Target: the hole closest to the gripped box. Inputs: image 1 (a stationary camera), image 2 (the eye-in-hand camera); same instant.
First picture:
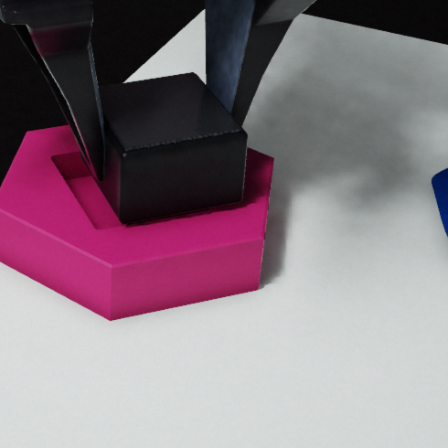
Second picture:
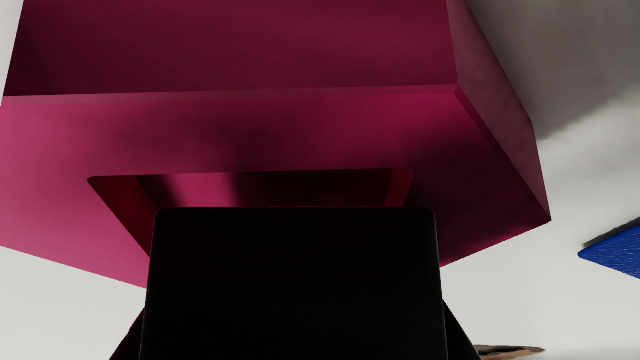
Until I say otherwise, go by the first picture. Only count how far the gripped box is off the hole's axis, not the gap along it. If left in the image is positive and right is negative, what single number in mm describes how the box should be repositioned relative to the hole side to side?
+8.0 mm

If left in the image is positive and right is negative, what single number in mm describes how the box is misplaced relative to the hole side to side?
-8.0 mm

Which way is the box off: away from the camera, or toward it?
toward

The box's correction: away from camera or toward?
Away from the camera.

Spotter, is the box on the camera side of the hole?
Yes
